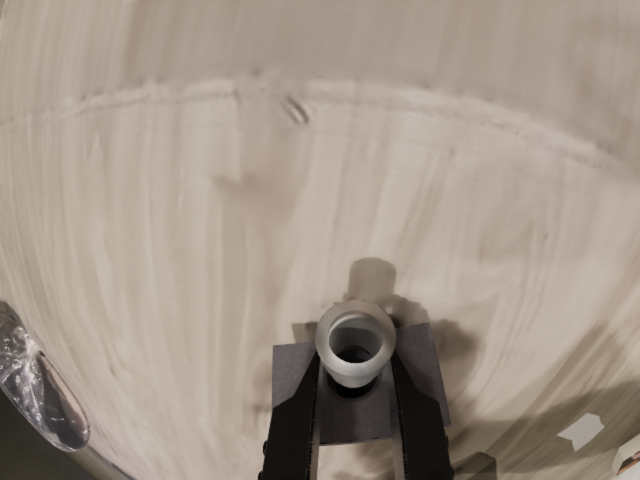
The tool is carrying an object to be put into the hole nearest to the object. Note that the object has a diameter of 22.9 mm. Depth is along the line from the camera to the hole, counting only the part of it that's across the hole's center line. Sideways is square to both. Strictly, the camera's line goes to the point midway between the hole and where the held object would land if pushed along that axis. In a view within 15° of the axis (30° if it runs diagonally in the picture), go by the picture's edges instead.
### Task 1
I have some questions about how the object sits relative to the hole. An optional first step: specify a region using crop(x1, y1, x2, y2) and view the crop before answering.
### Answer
crop(290, 280, 430, 420)
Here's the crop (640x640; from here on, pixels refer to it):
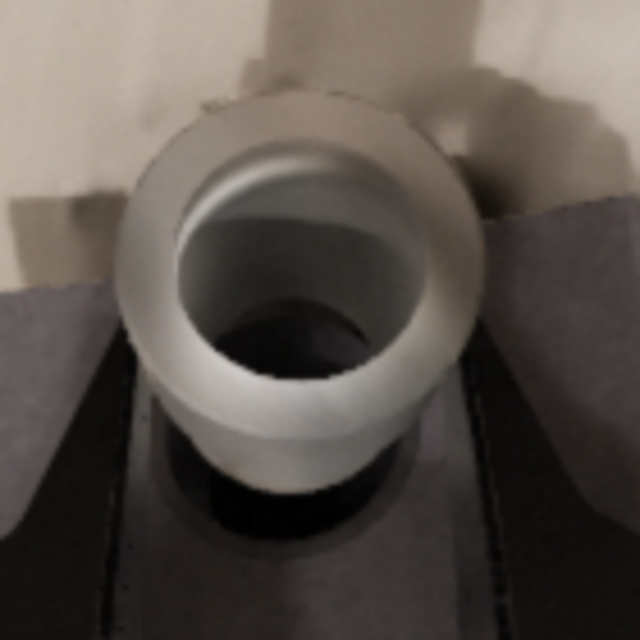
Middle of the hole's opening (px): [281, 426]
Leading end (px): [291, 381]
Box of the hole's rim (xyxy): [164, 316, 402, 541]
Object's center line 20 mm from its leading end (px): [294, 333]
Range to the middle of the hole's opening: 14.1 cm
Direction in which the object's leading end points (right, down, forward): [0.09, 0.56, 0.82]
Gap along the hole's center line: 15.4 mm
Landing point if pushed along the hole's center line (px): [310, 423]
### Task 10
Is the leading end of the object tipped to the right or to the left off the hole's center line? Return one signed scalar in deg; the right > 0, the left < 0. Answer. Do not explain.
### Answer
-4.8
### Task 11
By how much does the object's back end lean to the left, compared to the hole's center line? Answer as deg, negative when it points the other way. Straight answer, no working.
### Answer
-4.8
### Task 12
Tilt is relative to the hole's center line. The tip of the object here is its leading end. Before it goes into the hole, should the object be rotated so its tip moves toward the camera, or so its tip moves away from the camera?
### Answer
It should be rotated so its tip moves toward the camera.
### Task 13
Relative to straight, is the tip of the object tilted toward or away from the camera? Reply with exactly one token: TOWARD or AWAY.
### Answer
AWAY
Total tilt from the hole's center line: 9.8°
